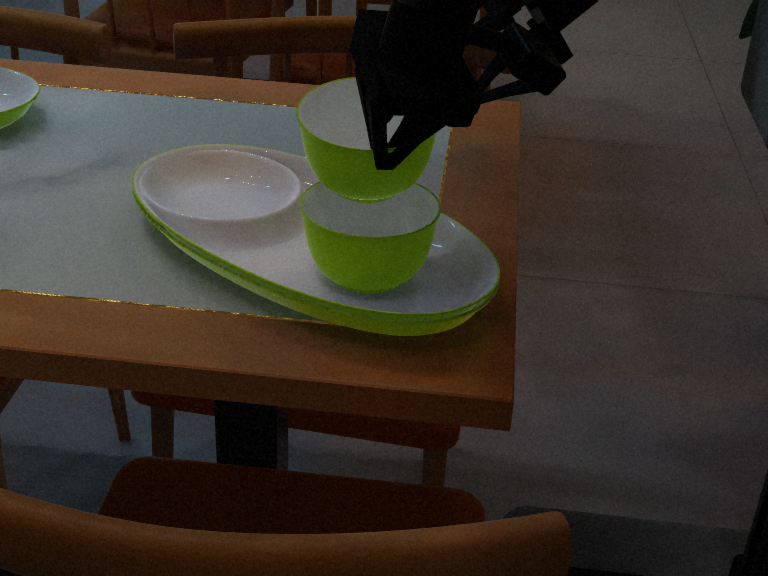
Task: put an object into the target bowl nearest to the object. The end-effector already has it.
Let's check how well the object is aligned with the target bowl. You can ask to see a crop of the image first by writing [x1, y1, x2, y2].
[260, 100, 490, 330]
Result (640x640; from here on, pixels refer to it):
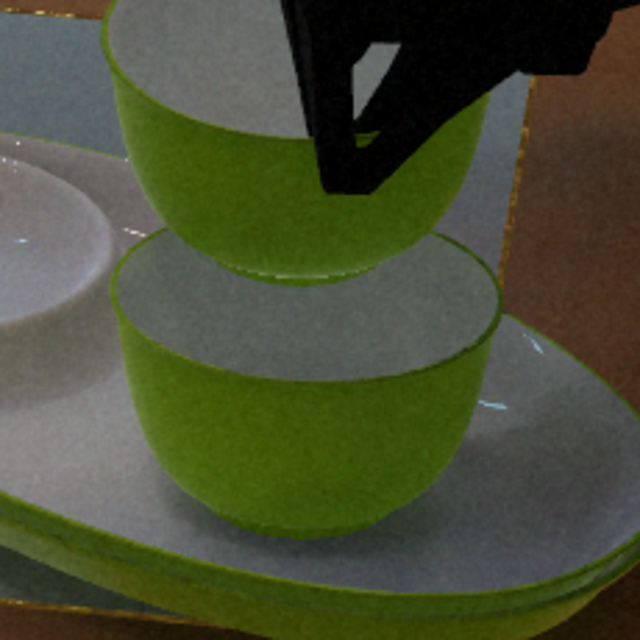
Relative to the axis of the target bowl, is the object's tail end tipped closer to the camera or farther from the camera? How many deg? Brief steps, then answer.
Bottom at [296, 228]
30 mm back along its center line: [299, 141]
If it were straight, that would be at [300, 134]
The difference has a component of 6.1 px closer to the camera
At about 1.4 px/mm, that's 6.1 / 1.4 = 4.4 mm
Its tail end leans asin(4.4 / 30) = 8° that way, so its bottom points farther from the camera
Answer: closer, 8°
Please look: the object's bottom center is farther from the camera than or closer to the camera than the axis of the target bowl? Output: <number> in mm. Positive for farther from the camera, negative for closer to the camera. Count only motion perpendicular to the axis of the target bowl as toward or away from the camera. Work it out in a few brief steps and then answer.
Bottom at [296, 228], target bowl at [307, 289]
Gap along the axis ≈ 5.3 mm
Pushed straight in, it lands at [296, 244]
Its miss has a component of 44.4 px farther from the camera
Scale that way ≈ 1.51 px/mm
Offset = 44.4 / 1.51 = 29.4 mm
Answer: +29.4
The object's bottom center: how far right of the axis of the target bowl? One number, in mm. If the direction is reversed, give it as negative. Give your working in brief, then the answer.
Bottom at [296, 228], target bowl at [307, 289]
Gap along the axis ≈ 5.3 mm
Pushed straight in, it lands at [296, 244]
Its miss has a component of 12.9 px left
Scale that way ≈ 3.43 px/mm
Offset = 12.9 / 3.43 = 3.8 mm
Answer: -3.8
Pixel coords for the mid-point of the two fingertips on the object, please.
[342, 182]
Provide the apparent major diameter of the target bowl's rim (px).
381 px
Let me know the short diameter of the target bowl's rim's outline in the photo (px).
170 px
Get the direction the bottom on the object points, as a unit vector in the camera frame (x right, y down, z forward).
[-0.04, 0.77, 0.63]
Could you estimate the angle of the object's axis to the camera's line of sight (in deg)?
56°
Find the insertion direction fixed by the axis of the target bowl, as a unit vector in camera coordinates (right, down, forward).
[-0.04, 0.86, 0.51]
